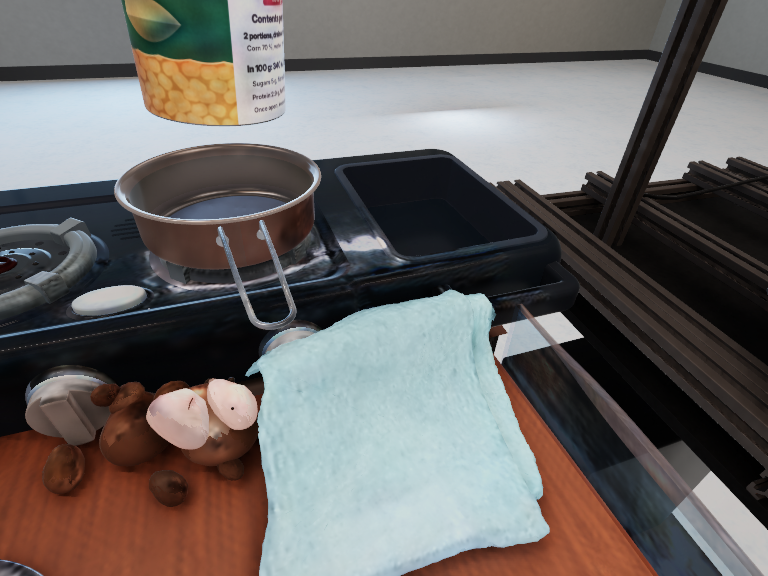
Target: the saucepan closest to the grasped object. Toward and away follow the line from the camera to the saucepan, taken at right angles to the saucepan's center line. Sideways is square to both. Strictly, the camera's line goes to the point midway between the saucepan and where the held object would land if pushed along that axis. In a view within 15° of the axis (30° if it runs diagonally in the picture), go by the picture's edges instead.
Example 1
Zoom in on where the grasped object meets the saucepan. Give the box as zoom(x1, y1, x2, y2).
zoom(30, 0, 400, 370)
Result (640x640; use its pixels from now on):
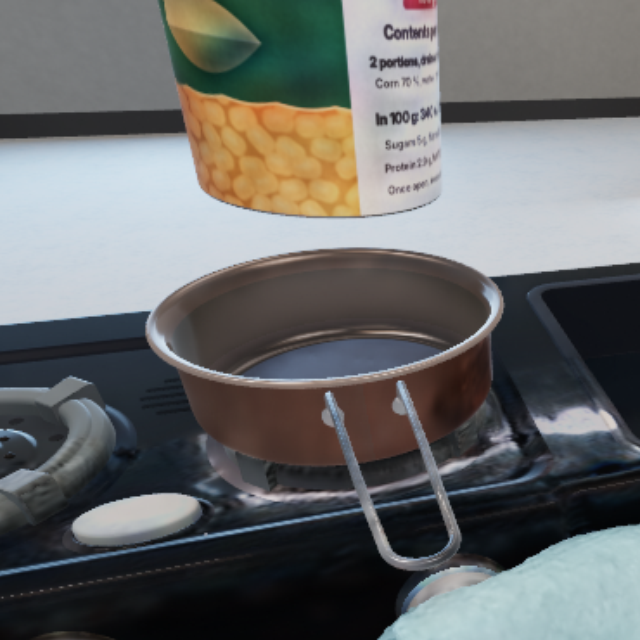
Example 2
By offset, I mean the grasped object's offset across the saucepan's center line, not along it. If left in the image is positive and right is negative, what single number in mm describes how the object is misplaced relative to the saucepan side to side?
-3.7 mm
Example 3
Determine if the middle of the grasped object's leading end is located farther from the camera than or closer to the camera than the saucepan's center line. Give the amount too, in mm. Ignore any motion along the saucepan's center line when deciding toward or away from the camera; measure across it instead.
Farther, 19.3 mm
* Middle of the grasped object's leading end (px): (326, 184)
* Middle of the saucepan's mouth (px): (336, 304)
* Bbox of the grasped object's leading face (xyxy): [199, 155, 442, 219]
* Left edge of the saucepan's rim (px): (161, 322)
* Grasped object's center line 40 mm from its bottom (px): (307, 20)
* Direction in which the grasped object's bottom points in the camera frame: [-0.11, 0.80, 0.59]
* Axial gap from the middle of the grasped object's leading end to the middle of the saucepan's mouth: 28.2 mm
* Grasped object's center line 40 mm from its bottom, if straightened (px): (294, 19)
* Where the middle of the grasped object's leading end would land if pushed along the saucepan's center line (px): (344, 279)
